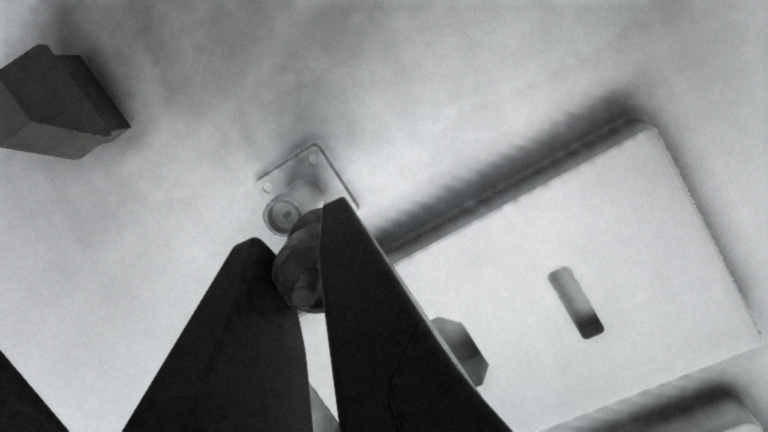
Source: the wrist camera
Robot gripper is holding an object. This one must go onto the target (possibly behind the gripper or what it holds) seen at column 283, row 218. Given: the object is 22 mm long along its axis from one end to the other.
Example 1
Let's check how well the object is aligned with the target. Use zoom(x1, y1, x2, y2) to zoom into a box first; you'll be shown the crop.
zoom(230, 160, 430, 360)
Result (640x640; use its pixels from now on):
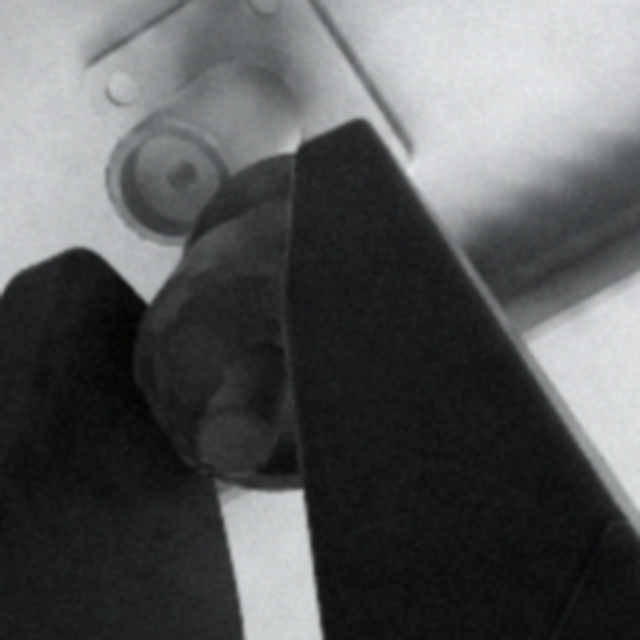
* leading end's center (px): (314, 266)
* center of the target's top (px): (170, 187)
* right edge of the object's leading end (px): (437, 269)
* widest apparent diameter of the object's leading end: 248 px
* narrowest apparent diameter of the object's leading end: 226 px
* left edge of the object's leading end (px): (192, 264)
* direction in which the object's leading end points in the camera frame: [0.07, -0.31, 0.95]
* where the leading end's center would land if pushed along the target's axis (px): (320, 258)
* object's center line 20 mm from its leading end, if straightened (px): (208, 413)

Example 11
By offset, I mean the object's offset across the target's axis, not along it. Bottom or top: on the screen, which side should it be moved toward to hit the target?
top

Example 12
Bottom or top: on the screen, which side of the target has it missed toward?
bottom

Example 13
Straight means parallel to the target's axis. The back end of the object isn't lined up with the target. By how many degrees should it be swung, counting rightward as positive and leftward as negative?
-5°

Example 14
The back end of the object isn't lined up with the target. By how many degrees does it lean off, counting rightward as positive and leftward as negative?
+5°

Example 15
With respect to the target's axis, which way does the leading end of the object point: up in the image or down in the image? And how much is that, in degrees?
up, 1 deg
